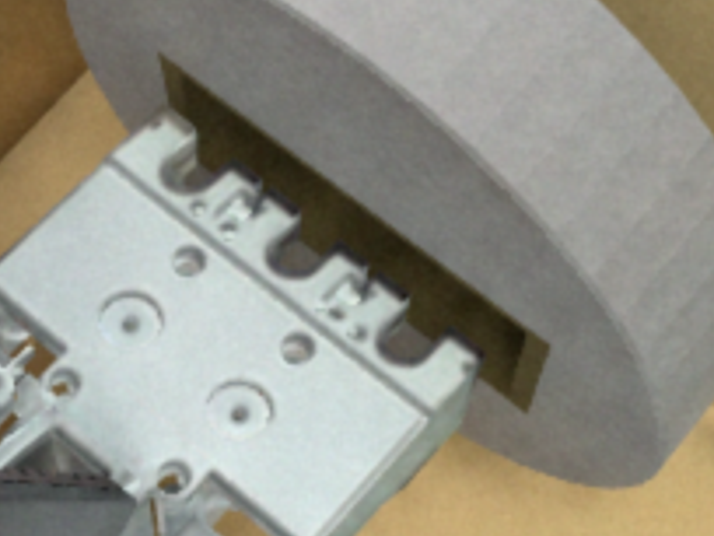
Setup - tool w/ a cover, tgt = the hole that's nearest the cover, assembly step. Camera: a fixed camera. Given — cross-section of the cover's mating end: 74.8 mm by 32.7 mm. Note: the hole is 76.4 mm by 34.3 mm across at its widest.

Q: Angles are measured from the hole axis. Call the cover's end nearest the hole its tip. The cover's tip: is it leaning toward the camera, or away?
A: away
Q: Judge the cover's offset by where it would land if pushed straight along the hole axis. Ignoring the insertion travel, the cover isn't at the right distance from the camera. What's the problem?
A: It's too far from the camera.
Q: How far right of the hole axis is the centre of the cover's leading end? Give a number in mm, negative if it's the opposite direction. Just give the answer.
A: -0.9
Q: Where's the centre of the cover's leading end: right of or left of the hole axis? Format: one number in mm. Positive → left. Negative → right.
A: 0.9
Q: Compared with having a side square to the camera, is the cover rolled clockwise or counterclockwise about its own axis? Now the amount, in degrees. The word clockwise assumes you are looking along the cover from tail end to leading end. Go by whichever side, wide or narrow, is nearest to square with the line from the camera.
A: 16° counterclockwise
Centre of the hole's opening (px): (347, 237)
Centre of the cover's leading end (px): (315, 265)
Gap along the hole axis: 4.4 mm
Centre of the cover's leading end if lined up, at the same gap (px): (331, 254)
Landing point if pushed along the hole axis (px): (330, 248)
